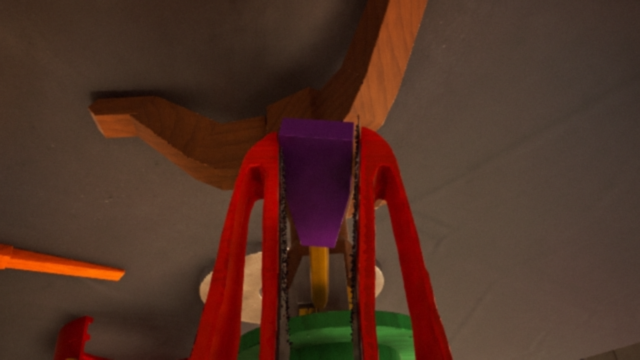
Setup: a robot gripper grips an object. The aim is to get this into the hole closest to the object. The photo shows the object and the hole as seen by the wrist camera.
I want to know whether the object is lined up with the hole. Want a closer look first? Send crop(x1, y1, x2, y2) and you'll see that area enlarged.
crop(270, 250, 370, 350)
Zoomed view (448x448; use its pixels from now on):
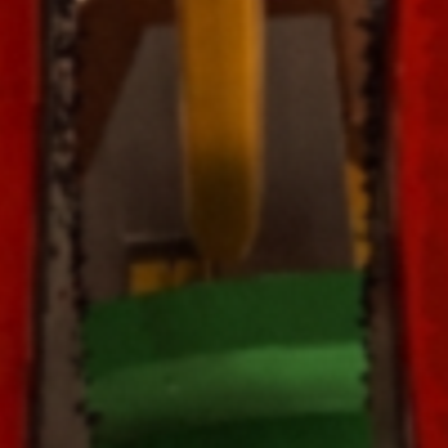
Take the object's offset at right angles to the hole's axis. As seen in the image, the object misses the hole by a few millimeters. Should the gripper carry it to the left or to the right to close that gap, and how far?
To the left, 4 mm
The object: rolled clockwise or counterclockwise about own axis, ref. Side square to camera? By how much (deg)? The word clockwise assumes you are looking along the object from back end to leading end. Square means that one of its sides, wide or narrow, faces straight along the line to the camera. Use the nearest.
7.5 degrees clockwise
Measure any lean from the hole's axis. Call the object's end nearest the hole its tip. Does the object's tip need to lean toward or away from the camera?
It needs to lean away from the camera.
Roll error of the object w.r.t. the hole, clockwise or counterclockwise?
Clockwise
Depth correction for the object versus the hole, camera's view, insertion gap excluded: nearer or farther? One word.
nearer
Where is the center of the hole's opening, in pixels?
(170, 276)
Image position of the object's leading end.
(224, 235)
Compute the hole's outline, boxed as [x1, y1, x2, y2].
[126, 234, 214, 319]
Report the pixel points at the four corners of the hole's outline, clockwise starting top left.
(126, 239), (208, 234), (214, 313), (131, 319)
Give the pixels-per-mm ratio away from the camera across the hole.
13.5
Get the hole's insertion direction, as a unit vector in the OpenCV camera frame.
[-0.01, 0.57, 0.82]
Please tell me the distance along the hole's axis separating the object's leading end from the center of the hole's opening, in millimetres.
2
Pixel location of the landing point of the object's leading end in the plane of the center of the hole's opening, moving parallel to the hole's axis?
(224, 249)
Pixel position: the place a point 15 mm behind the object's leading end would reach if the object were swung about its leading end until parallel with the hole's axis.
(226, 146)
